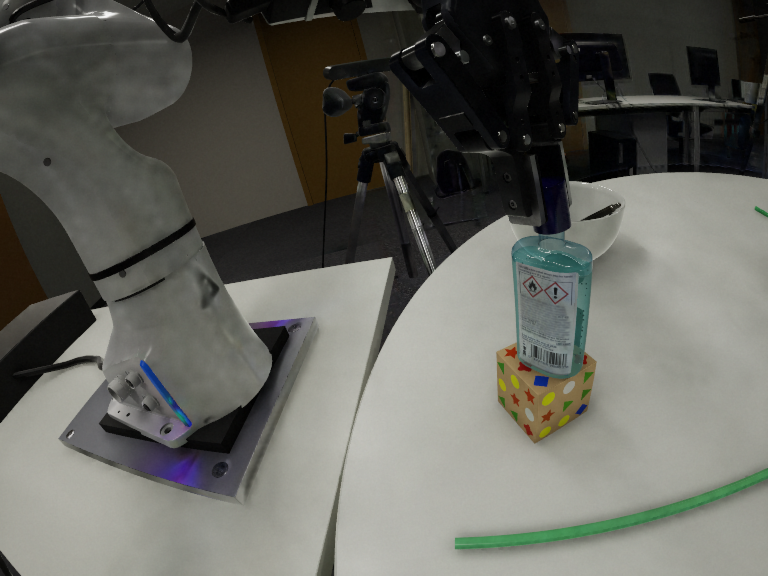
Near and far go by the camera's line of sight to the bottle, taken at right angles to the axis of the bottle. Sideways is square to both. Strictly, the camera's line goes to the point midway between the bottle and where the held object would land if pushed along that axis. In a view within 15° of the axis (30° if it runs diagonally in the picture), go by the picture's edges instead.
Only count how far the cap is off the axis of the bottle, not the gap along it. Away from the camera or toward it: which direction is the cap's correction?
Toward the camera.

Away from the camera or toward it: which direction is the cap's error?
Away from the camera.

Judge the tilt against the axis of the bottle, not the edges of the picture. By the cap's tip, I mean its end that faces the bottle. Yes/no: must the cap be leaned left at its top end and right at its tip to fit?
no

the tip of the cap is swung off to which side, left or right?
right
